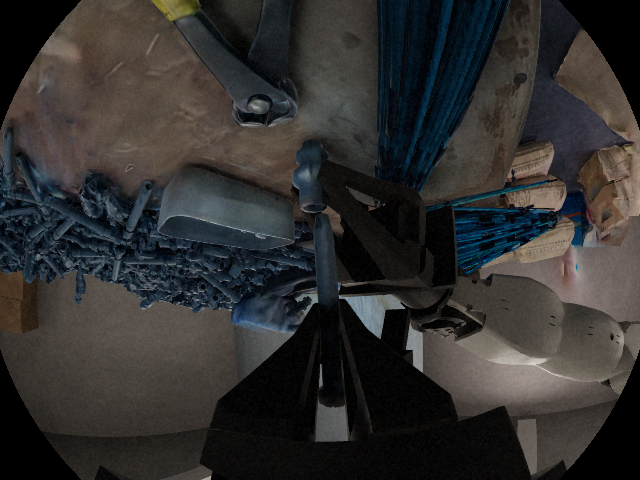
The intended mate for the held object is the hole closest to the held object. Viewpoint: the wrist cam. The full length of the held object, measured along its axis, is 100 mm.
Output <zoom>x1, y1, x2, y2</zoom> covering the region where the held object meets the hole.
<zoom>280, 170, 400, 290</zoom>
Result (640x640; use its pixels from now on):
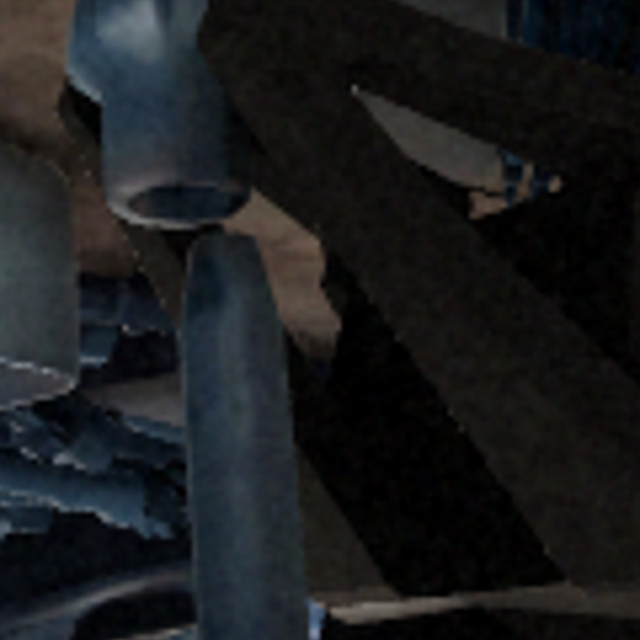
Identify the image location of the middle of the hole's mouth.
(178, 202)
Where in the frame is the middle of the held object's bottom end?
(223, 243)
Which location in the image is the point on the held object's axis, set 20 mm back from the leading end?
(239, 438)
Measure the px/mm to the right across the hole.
9.7
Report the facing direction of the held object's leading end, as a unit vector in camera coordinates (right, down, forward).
[-0.07, -0.97, 0.25]
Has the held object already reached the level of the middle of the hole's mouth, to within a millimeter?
No
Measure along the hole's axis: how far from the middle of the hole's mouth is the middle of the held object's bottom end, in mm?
5.0 mm
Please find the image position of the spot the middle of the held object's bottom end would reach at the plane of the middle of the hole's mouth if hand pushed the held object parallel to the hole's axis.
(220, 197)
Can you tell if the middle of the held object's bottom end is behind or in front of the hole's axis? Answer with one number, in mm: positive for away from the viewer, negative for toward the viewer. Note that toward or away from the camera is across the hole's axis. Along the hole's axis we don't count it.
-0.9
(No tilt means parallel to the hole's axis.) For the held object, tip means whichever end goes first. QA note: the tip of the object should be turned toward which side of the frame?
Right
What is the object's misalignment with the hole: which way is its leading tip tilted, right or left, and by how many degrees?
Left, 2 degrees
